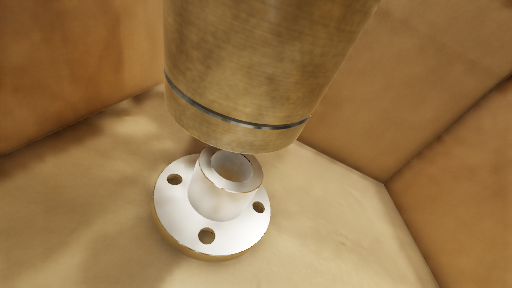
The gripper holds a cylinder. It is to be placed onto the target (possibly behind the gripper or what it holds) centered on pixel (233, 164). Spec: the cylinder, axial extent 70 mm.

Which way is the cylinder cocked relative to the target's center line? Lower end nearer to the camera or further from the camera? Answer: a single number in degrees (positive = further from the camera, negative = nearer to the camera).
9
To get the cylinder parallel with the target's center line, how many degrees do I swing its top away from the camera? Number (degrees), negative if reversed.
9
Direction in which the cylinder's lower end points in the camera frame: [-0.29, 0.68, 0.67]
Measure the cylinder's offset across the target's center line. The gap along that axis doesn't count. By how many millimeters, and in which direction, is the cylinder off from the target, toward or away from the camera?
7 mm away from the camera
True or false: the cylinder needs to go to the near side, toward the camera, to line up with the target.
True
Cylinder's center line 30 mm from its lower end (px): (263, 16)
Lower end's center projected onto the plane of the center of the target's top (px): (220, 147)
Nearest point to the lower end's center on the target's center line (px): (254, 121)
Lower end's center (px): (238, 104)
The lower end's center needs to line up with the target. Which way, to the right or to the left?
Right
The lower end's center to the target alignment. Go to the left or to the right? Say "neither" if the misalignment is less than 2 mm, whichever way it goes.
Right
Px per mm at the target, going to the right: 2.4
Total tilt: 11°
